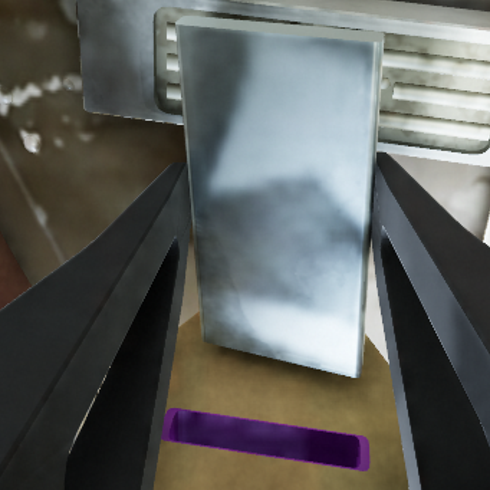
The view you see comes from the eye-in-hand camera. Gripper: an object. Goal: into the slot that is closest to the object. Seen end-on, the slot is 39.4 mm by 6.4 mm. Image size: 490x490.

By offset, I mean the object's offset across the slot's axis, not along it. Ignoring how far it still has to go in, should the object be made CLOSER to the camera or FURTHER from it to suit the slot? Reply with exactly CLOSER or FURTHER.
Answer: CLOSER
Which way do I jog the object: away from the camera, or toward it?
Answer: toward
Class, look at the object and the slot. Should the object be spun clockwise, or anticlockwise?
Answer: anticlockwise
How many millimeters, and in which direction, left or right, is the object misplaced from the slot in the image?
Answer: 2 mm, right
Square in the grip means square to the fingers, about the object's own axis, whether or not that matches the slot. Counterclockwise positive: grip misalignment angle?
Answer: -14.9°
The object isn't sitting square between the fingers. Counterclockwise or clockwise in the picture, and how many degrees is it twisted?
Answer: Clockwise, 14.9°
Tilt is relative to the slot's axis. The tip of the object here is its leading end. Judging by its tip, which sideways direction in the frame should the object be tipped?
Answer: Left
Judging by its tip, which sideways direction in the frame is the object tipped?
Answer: Right
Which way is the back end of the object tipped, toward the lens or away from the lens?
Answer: Toward the lens
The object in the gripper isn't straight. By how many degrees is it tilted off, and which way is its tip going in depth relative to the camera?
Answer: 2.9°, tip away from the camera
